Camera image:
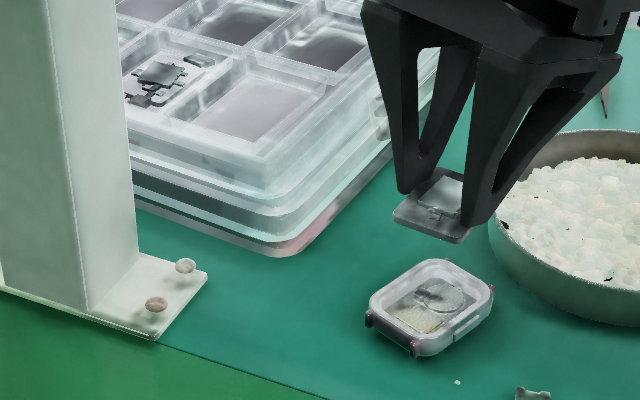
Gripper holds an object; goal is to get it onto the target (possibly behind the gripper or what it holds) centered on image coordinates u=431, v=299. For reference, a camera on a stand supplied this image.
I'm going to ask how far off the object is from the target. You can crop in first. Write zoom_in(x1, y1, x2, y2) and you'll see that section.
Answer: zoom_in(320, 110, 570, 360)
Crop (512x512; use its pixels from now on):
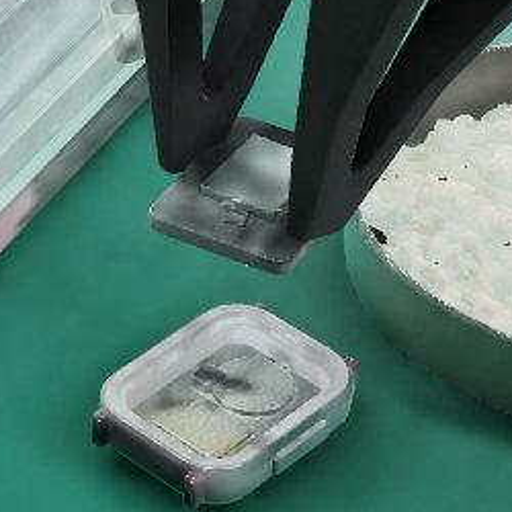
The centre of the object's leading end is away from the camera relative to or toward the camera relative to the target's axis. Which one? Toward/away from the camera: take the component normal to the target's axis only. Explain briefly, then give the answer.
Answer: Bottom at (259, 199), target at (227, 387)
Gap along the axis ≈ 32.5 mm
Pushed straight on, it lands at (248, 332)
Its miss has a component of 56.5 px away from the camera
Scale that way ≈ 3.34 px/mm
Offset = 56.5 / 3.34 = 16.9 mm
Answer: Away
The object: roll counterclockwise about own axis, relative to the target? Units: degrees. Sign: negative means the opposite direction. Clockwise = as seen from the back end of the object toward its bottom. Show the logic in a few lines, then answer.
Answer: Across its bottom, its midline runs from (190, 175) to (329, 224)
Matched to the target, that would run from (201, 166) to (319, 233)
So it's rolled about 14° counterclockwise
Answer: 14
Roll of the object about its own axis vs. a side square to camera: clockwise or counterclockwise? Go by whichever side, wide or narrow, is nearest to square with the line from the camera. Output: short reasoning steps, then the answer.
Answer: Across its bottom, its midline runs from (190, 175) to (329, 224)
Square to the camera, that would run from (182, 193) to (336, 205)
So it's rolled about 24° clockwise
Answer: Clockwise
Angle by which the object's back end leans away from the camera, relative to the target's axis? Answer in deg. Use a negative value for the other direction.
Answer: -1
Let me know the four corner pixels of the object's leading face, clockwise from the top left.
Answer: (235, 125), (371, 171), (284, 279), (142, 227)
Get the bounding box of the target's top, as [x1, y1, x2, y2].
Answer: [117, 317, 336, 463]
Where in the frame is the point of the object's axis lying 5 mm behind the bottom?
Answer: (260, 178)
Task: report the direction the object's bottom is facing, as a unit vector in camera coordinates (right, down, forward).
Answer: [0.00, 0.80, 0.60]
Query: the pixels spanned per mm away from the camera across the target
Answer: 3.4
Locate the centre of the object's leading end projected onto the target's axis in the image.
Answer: (238, 252)
